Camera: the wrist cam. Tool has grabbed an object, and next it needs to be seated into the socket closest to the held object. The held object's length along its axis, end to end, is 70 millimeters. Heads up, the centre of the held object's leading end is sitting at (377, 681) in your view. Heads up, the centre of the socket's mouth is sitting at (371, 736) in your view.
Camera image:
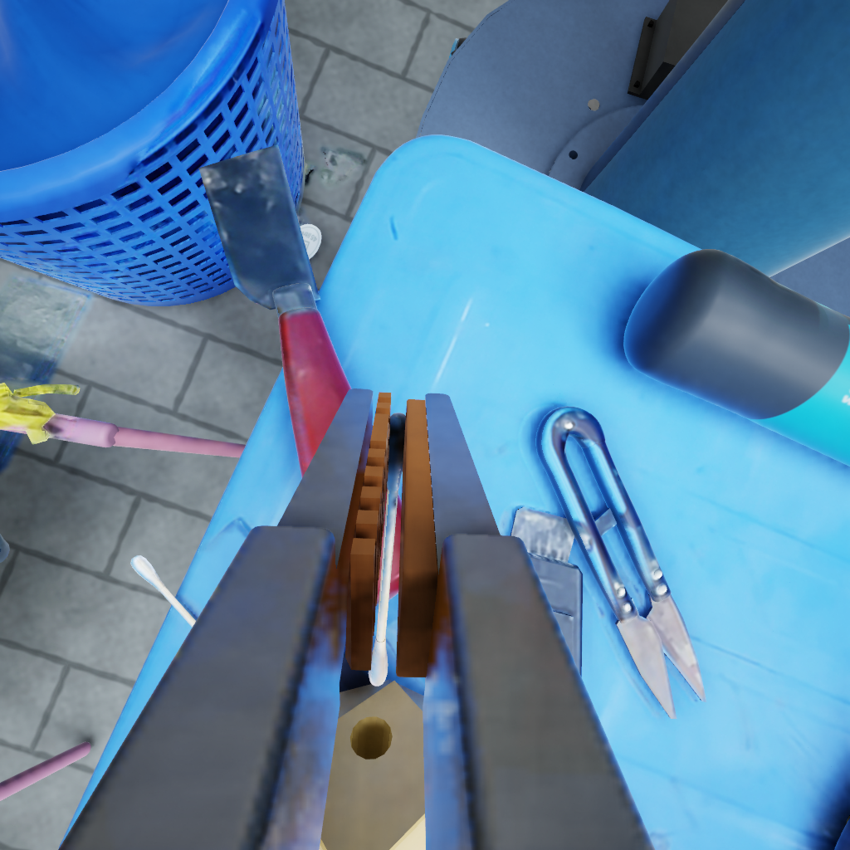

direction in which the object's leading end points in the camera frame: [-0.10, 0.91, 0.41]
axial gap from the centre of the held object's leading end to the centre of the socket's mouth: 15.9 mm
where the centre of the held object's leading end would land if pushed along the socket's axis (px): (372, 730)
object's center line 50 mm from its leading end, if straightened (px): (393, 493)
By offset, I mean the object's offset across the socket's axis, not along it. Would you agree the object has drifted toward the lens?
No
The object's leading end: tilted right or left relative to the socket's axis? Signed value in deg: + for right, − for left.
0
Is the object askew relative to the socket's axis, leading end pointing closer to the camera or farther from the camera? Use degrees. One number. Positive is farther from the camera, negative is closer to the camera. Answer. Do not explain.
7
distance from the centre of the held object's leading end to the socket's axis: 1.7 mm
